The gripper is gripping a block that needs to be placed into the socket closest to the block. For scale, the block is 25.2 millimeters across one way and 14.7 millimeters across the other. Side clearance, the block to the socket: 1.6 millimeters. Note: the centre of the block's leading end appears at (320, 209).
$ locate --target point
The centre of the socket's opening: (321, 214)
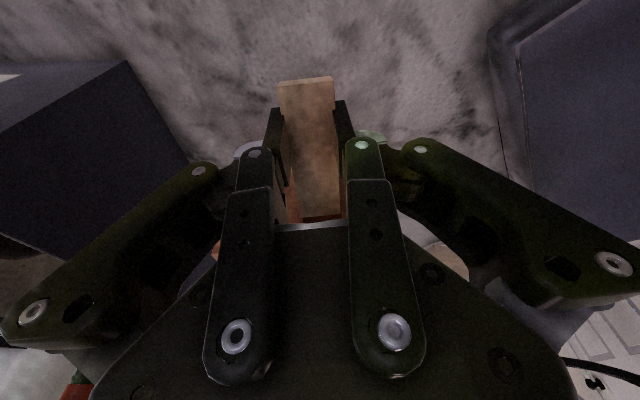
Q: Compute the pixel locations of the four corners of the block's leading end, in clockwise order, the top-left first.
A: (301, 204), (338, 200), (340, 214), (300, 218)

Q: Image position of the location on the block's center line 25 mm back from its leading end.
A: (316, 176)

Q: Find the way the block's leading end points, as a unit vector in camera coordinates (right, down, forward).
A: [0.09, 0.80, 0.59]

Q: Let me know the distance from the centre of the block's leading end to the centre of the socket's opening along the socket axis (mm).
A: 3.8

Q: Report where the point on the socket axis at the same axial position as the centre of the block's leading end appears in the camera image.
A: (320, 211)

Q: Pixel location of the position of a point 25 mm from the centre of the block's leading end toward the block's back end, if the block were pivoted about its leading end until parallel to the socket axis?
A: (316, 182)

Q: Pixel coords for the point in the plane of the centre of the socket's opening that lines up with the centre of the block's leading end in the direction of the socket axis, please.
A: (320, 212)

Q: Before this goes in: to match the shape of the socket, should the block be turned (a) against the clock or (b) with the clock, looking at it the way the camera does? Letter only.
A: b

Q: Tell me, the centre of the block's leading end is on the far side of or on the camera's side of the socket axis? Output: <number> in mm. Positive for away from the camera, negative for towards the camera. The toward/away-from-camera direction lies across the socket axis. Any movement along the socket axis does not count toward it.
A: 1.7

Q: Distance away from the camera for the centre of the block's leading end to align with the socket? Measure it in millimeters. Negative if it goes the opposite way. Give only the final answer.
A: -1.7

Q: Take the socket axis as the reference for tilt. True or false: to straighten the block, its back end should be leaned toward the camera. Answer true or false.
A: true

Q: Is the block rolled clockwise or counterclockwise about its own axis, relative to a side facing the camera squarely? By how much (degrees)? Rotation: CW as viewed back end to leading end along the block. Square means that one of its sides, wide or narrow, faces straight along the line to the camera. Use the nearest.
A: 2° clockwise

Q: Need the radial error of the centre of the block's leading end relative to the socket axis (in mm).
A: 1.8
